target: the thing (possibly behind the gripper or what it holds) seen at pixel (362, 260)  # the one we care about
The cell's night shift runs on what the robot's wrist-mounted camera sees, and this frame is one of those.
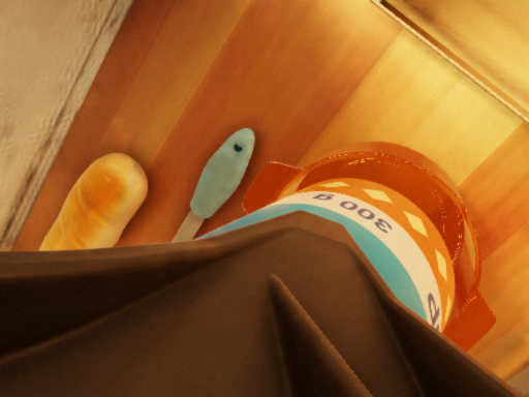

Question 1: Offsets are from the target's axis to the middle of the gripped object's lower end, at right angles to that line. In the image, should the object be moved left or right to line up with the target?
Right

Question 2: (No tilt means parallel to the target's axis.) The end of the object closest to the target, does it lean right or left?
It leans right.

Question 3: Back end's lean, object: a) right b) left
b

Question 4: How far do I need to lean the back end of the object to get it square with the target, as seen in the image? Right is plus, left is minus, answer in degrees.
12°

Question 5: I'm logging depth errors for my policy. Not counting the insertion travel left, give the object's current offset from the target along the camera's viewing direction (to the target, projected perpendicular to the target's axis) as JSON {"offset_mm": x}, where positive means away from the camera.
{"offset_mm": -5.7}
